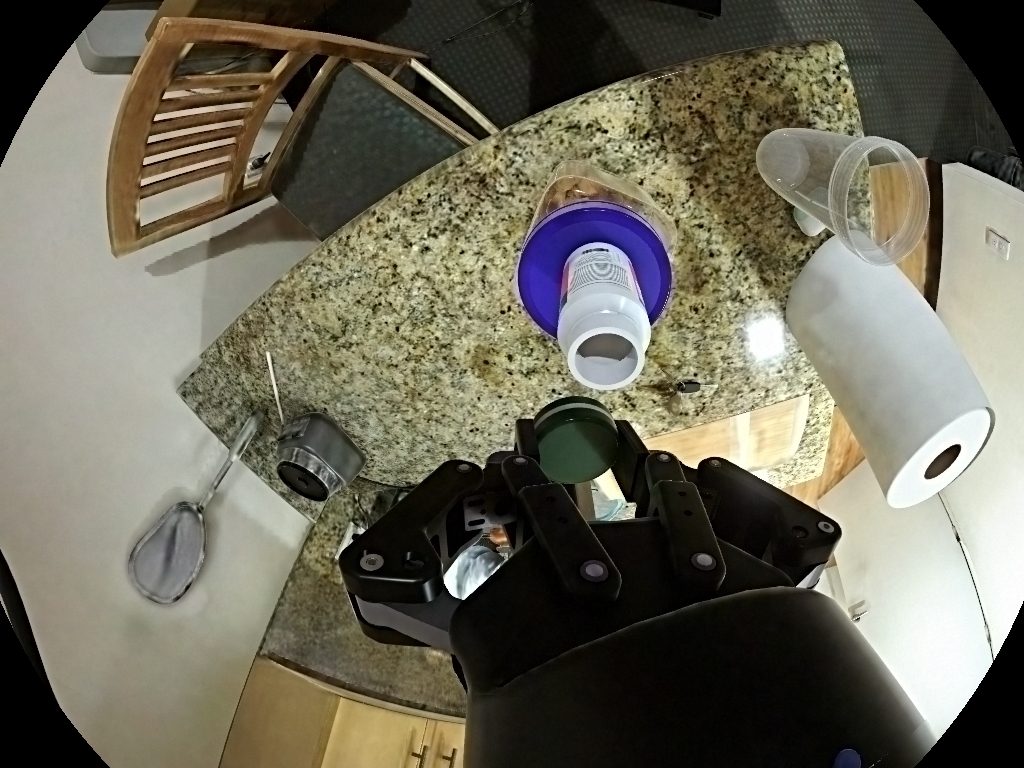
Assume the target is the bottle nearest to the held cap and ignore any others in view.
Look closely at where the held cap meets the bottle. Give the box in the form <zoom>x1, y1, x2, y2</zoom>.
<zoom>480, 300, 680, 500</zoom>
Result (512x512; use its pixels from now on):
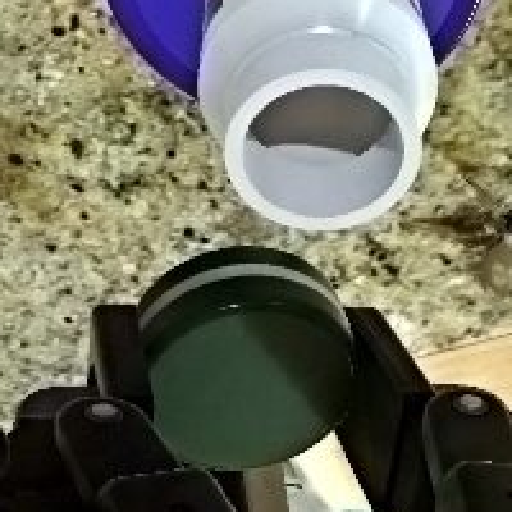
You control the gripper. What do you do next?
Swing the held cap's rear end 10 degrees left and 7 degrees farther from the camera, pivoting on its leading end. Move the held cap 15.9 mm right and 15.1 mm closer to the camera. Then push it straight on.
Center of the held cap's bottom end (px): [236, 337]
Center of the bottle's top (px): [323, 154]
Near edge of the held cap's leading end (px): [231, 246]
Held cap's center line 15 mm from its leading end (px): [247, 394]
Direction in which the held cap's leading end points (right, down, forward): [0.00, -0.53, 0.85]
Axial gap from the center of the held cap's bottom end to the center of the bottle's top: 32.7 mm
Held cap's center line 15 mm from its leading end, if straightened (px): [232, 403]
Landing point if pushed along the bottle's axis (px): [242, 217]
